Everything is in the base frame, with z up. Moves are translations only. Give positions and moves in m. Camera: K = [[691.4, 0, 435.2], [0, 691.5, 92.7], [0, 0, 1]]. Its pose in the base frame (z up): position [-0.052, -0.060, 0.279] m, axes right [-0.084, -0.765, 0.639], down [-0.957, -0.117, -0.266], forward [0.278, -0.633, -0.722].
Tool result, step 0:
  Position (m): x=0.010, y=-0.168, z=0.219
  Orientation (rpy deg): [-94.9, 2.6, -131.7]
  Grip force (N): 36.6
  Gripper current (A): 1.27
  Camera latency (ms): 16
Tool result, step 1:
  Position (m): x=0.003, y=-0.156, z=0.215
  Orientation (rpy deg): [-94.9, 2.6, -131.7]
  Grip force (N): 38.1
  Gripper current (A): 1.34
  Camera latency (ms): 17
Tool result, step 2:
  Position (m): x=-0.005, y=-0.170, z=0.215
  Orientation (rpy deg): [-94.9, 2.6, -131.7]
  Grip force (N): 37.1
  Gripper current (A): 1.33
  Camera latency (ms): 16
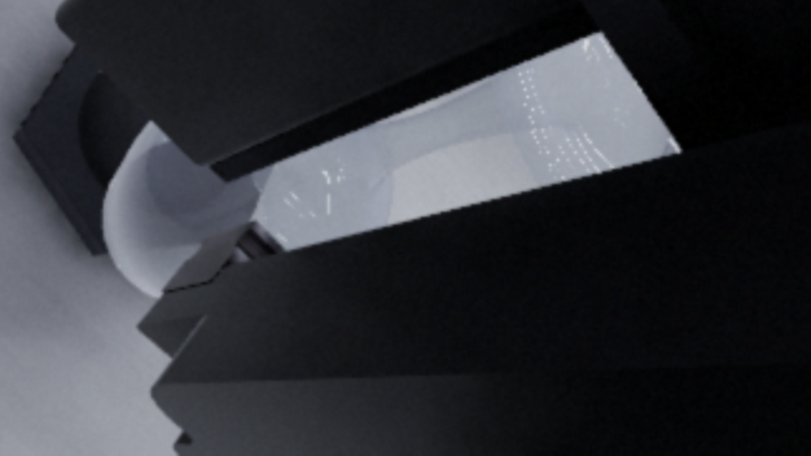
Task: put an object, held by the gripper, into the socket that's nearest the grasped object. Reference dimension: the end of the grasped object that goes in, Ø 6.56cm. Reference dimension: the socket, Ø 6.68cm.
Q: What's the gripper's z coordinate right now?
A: 0.215
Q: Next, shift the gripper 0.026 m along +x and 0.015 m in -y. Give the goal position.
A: x=0.021, y=-0.185, z=0.215
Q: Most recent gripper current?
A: 1.33 A
